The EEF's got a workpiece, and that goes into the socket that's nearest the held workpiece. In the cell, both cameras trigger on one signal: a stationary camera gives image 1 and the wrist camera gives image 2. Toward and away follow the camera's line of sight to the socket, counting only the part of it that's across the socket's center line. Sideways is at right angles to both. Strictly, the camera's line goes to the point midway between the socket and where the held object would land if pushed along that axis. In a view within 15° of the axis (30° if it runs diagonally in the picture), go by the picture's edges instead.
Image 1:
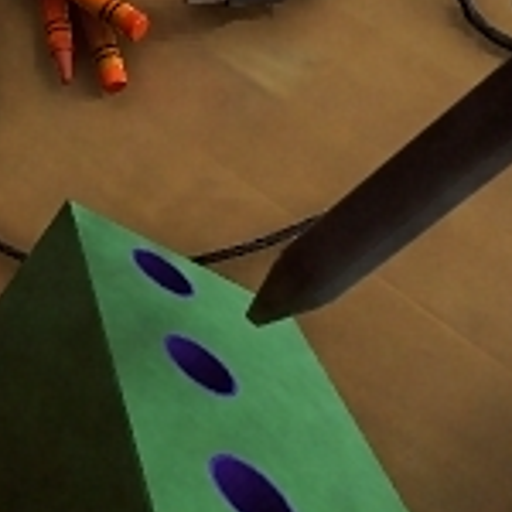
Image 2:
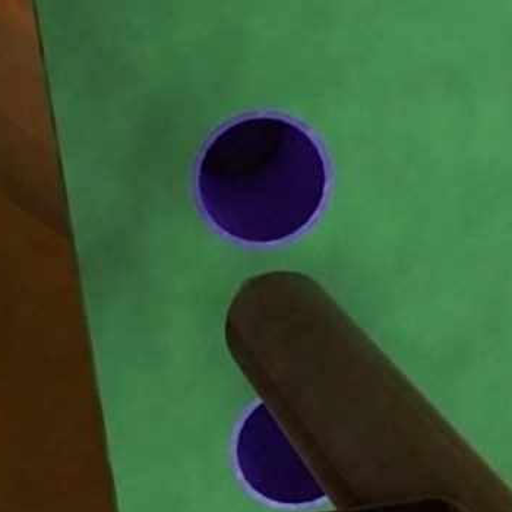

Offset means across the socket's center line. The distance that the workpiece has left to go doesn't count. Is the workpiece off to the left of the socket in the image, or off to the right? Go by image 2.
It's off to the left.
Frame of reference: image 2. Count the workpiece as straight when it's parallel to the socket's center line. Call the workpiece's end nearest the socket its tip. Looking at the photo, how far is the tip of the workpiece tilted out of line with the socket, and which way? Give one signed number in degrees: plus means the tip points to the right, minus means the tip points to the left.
-8°
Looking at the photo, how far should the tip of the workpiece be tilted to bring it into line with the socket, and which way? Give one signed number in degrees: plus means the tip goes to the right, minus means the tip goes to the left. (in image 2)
8°
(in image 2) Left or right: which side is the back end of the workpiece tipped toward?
Right
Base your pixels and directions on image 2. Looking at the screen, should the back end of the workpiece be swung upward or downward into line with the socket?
upward
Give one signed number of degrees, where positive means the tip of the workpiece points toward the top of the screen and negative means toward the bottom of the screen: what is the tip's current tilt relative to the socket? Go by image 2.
3
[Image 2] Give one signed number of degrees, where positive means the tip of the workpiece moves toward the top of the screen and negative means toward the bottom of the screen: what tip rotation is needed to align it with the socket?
-3
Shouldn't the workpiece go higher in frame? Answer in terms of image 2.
Yes
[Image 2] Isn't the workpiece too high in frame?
No
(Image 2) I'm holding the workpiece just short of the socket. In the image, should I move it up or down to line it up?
up
